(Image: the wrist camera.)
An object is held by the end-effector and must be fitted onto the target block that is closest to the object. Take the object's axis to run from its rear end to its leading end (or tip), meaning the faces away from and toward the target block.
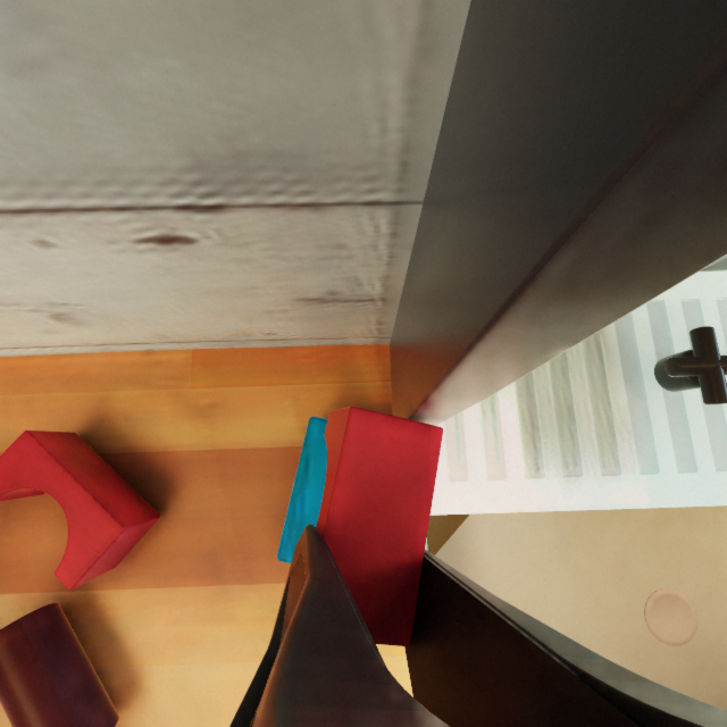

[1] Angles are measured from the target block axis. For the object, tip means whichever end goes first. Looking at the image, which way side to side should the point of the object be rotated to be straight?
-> Right
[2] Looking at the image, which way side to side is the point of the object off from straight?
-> Left
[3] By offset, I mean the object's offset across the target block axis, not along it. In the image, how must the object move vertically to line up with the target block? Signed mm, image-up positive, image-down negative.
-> +1.6 mm
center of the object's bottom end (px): (351, 506)
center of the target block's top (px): (329, 493)
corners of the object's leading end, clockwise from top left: (329, 410), (406, 428), (375, 606), (287, 596)
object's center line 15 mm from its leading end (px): (364, 514)
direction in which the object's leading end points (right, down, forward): [-0.30, 0.16, 0.94]
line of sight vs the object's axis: 18°
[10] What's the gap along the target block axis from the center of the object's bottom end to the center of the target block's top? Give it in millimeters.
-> Can't tell exactly when looking along the axis: about 10 to 28 mm. A side view would settle it.
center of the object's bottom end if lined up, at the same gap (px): (323, 501)
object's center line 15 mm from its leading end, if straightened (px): (350, 513)
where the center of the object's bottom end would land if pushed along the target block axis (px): (353, 498)
